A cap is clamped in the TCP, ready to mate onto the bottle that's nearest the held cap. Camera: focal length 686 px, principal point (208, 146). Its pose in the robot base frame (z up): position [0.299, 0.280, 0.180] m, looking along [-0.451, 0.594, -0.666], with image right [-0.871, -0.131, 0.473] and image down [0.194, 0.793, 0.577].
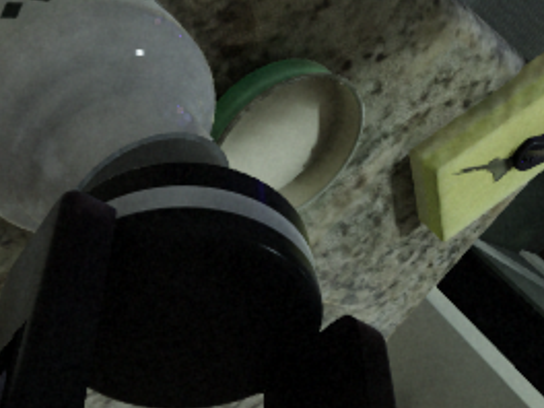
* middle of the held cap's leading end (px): (181, 260)
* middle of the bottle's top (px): (149, 209)
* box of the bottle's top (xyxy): [60, 131, 230, 277]
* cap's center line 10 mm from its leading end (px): (182, 311)
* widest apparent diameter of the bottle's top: 190 px
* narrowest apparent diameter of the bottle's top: 122 px
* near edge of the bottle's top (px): (112, 152)
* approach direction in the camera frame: [-0.47, -0.58, 0.67]
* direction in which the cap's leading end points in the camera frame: [-0.04, -0.60, 0.80]
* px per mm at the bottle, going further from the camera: 3.8
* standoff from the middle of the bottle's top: 12.6 mm
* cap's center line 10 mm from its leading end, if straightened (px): (212, 307)
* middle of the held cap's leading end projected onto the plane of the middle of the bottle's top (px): (148, 209)

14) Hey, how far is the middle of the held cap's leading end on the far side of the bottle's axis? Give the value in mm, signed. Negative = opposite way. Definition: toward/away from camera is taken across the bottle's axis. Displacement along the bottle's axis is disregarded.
-0.2

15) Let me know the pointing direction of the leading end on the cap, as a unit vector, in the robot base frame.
[-0.44, 0.01, -0.90]

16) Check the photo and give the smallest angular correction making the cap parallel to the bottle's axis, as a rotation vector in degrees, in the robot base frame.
[0, -26, 0]

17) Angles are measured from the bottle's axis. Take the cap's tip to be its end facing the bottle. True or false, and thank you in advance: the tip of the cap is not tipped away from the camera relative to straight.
False

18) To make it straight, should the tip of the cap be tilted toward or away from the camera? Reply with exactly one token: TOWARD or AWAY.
TOWARD

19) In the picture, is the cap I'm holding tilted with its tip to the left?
No

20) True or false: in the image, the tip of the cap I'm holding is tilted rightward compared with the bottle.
True

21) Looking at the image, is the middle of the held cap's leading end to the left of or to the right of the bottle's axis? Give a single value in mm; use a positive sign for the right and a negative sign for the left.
-0.2

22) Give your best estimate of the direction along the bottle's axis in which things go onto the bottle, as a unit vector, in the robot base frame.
[0.00, 0.00, -1.00]
